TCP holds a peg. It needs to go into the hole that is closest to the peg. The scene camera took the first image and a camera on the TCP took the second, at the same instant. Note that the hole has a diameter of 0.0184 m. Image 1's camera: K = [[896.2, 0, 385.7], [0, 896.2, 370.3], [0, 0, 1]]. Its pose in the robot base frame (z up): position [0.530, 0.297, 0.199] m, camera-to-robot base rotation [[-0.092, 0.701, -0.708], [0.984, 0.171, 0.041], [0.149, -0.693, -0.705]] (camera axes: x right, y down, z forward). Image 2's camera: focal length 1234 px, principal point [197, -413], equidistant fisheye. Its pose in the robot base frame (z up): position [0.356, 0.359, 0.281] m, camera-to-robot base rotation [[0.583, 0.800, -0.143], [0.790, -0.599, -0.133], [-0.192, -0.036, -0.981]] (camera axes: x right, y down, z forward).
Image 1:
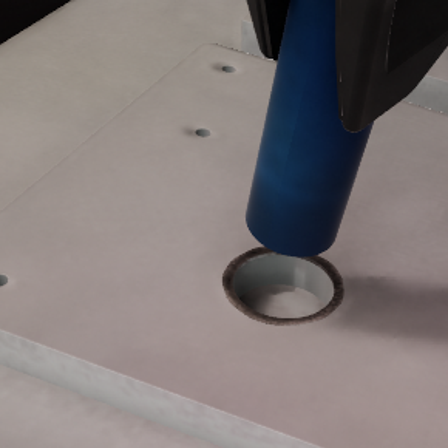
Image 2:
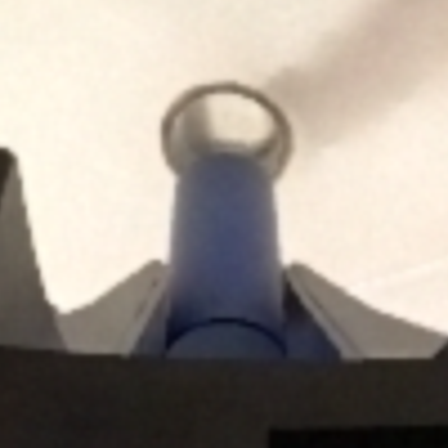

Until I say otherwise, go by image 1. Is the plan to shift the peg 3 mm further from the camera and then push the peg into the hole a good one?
Not yet. Swing the peg's rear end 7 degrees to the left and 7 degrees further from the camera, pivoting on its leading end. Then make that move, and guide it straight in.
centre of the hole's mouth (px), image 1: [284, 284]
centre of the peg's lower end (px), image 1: [291, 224]
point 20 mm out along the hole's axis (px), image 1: [292, 193]
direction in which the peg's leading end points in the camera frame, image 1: [-0.27, 0.58, 0.77]
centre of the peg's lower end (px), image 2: [224, 196]
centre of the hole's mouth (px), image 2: [226, 143]
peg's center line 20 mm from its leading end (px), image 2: [224, 257]
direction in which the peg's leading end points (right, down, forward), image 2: [0.02, 0.03, 1.00]
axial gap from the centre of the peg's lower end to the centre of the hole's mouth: 16 mm
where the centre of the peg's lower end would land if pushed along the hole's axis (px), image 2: [240, 155]
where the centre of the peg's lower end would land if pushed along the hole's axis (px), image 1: [284, 295]

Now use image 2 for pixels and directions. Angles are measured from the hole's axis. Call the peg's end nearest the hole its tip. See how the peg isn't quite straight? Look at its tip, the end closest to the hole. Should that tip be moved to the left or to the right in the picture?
Right
